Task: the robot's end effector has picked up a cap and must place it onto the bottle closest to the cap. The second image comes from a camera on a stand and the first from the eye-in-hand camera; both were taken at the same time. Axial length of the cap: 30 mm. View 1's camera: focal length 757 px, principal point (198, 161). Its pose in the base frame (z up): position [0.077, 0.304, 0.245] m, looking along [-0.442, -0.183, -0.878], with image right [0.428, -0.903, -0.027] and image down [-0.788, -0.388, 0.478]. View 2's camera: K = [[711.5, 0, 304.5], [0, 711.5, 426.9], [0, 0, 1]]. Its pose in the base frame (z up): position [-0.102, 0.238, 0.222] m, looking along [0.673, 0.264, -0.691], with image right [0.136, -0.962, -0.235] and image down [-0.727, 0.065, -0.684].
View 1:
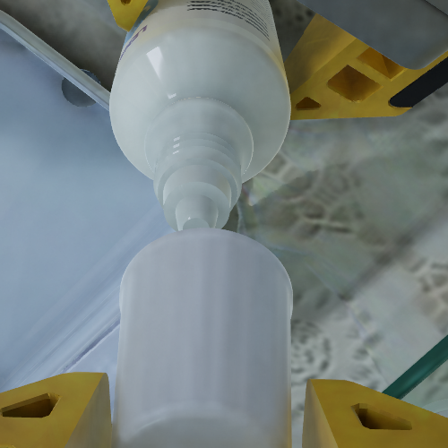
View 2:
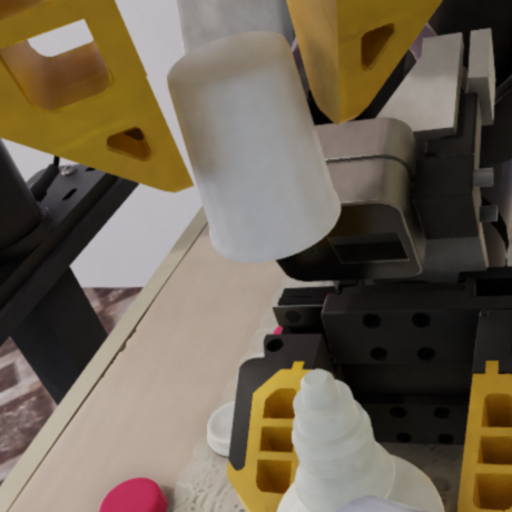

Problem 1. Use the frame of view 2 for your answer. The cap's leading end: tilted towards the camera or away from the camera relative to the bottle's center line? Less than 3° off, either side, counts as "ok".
ok
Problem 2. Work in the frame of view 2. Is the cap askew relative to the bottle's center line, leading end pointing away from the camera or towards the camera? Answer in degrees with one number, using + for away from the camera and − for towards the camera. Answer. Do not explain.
1
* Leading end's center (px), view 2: (276, 224)
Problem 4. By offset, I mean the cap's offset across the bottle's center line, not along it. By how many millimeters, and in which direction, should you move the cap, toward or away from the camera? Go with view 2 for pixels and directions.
9 mm toward the camera
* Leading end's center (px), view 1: (206, 296)
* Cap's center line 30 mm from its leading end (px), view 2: (225, 56)
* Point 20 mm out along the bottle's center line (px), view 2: (291, 298)
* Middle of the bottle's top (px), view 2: (315, 377)
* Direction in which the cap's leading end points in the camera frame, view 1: [0.03, -0.49, 0.87]
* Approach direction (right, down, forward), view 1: [0.03, -0.48, 0.88]
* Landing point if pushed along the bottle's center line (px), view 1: (209, 188)
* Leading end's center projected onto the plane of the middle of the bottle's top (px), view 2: (313, 349)
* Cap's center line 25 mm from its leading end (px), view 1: (201, 437)
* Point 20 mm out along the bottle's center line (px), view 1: (192, 297)
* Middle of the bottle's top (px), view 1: (196, 229)
